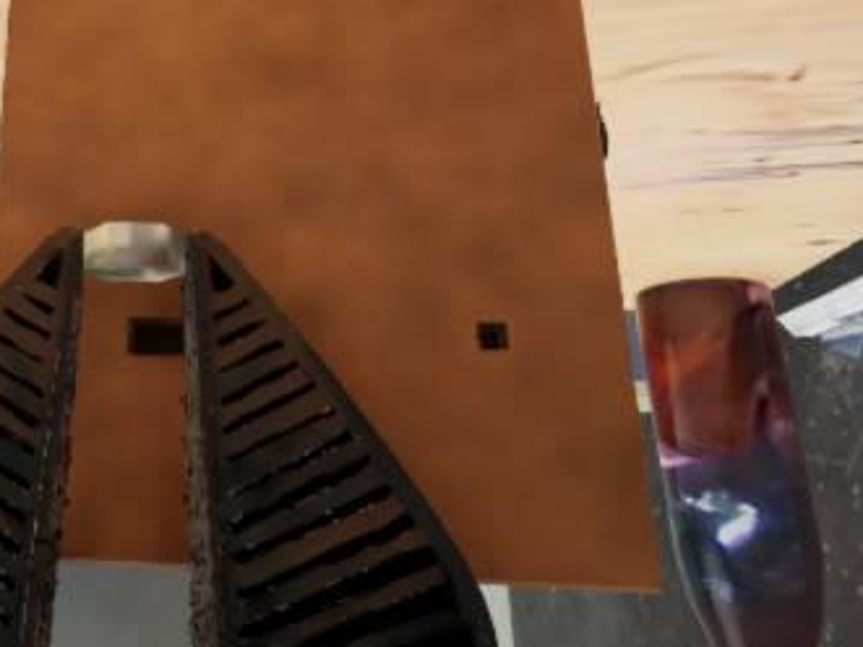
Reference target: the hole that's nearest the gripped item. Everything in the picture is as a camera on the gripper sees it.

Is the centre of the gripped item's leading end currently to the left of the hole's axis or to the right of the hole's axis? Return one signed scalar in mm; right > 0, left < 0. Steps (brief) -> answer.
Leading end at (133, 263), hole at (168, 335)
Gap along the axis ≈ 34.9 mm
Pushed straight in, it lands at (167, 314)
Its miss has a component of 0.6 px left
Scale that way ≈ 5.93 px/mm
Offset = 0.6 / 5.93 = 0.1 mm
So: -0.1
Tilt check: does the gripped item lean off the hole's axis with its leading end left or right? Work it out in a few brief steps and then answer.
Leading end at (133, 263)
10 mm back along its center line: (135, 245)
If it were straight, that would be at (120, 242)
The difference has a component of 14.9 px right
At about 8.01 px/mm, that's 14.9 / 8.01 = 1.9 mm
Its back end leans asin(1.9 / 10) = 11° that way, so its leading end points left
So: Left
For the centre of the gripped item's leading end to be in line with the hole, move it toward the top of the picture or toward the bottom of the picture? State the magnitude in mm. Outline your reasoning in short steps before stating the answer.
Leading end at (133, 263), hole at (168, 335)
Gap along the axis ≈ 34.9 mm
Pushed straight in, it lands at (167, 314)
Its miss has a component of 21.1 px toward the top of the picture
Scale that way ≈ 5.9 px/mm
Offset = 21.1 / 5.9 = 3.6 mm
So: Down, 3.6 mm
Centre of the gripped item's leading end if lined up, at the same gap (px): (134, 289)
